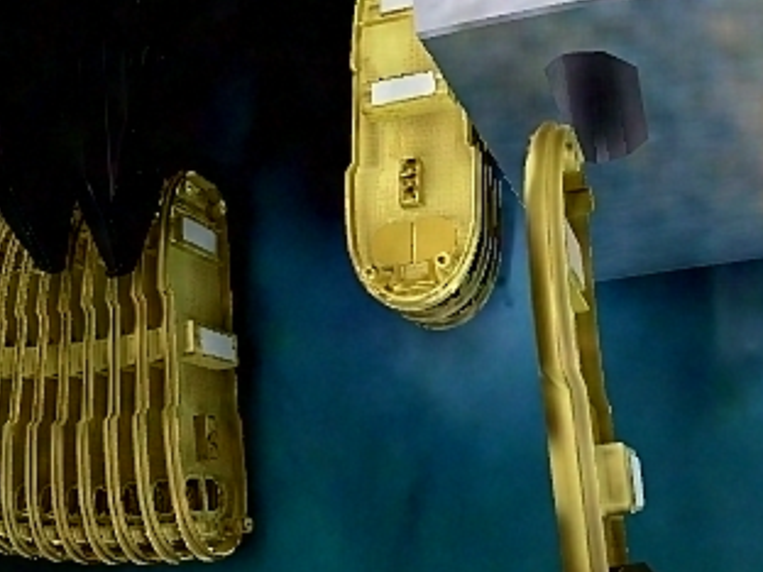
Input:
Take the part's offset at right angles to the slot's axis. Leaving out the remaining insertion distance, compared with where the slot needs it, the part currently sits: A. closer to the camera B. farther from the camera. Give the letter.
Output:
A
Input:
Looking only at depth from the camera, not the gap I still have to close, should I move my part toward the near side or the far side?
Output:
Toward the far side.
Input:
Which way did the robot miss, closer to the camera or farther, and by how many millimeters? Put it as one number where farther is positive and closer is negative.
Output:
-2.1 mm
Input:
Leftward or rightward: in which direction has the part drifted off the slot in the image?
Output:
Leftward
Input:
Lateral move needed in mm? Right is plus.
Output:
6.7 mm
